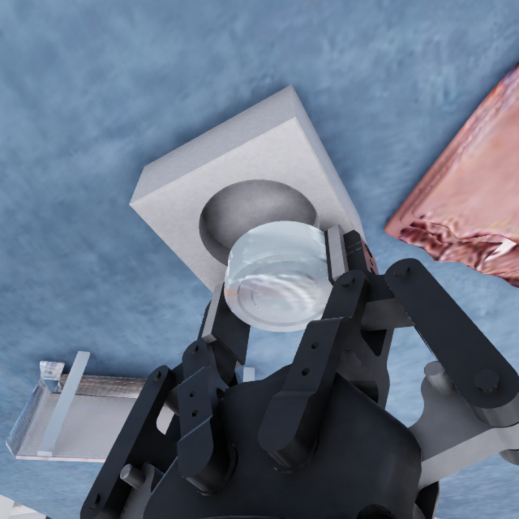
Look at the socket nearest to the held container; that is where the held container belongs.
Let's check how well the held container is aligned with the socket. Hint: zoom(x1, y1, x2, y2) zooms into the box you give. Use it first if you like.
zoom(120, 100, 380, 360)
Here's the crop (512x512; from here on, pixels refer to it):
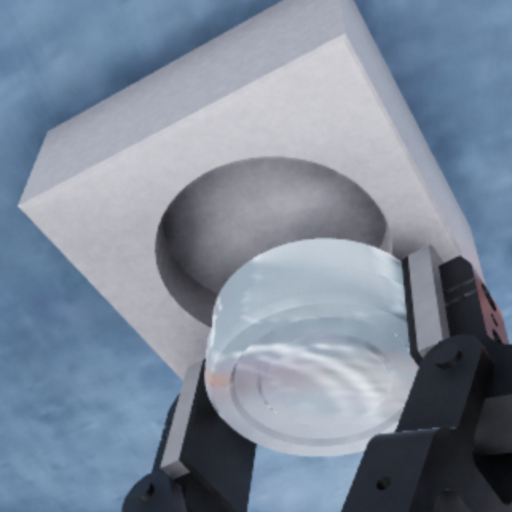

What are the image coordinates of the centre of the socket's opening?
[273, 258]

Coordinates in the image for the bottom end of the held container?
[319, 317]

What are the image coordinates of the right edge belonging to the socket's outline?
[392, 256]

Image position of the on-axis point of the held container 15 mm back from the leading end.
[323, 363]

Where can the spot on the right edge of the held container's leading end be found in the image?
[425, 314]

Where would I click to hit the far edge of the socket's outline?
[276, 342]

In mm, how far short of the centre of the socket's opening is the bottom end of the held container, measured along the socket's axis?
2.2 mm

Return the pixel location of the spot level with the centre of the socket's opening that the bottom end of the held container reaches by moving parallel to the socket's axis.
[319, 311]

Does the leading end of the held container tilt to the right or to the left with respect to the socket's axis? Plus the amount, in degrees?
1.5° left

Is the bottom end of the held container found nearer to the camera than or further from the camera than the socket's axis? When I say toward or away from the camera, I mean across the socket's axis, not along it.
further

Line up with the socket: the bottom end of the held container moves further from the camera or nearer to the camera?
nearer

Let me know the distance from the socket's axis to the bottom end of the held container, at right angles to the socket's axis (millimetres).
19.8
